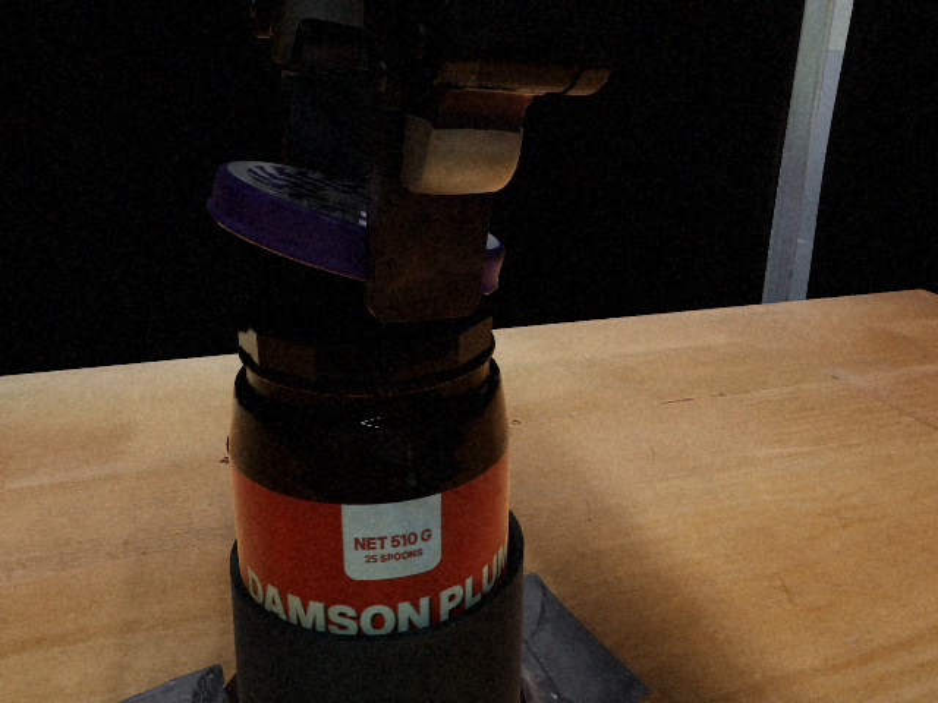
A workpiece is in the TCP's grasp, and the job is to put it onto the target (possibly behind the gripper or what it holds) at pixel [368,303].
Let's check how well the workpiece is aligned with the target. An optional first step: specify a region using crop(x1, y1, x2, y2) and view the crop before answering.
crop(50, 0, 600, 550)
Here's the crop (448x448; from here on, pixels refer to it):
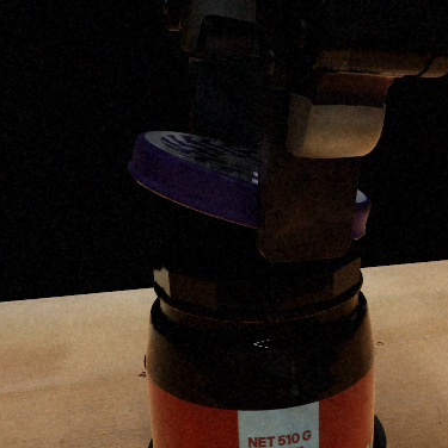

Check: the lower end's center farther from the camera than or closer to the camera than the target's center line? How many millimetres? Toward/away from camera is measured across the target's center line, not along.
Closer, 1.7 mm

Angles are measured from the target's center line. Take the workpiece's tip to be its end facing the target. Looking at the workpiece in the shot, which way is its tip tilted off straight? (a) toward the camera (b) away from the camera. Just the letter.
a

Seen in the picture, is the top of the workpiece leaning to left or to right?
right

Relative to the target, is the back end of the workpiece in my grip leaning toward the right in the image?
Yes

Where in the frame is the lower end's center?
(251,198)

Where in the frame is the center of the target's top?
(259,246)

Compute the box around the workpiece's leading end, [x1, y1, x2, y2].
[127, 161, 364, 241]

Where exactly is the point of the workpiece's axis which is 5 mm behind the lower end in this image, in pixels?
(255,181)

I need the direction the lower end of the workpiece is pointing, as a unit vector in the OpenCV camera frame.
[-0.29, 0.91, 0.28]

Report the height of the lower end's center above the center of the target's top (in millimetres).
14.8 mm

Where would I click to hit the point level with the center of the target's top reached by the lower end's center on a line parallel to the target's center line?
(252,248)

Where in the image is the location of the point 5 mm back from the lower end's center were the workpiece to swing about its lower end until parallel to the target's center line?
(250,181)

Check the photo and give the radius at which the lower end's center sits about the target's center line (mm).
2.5 mm
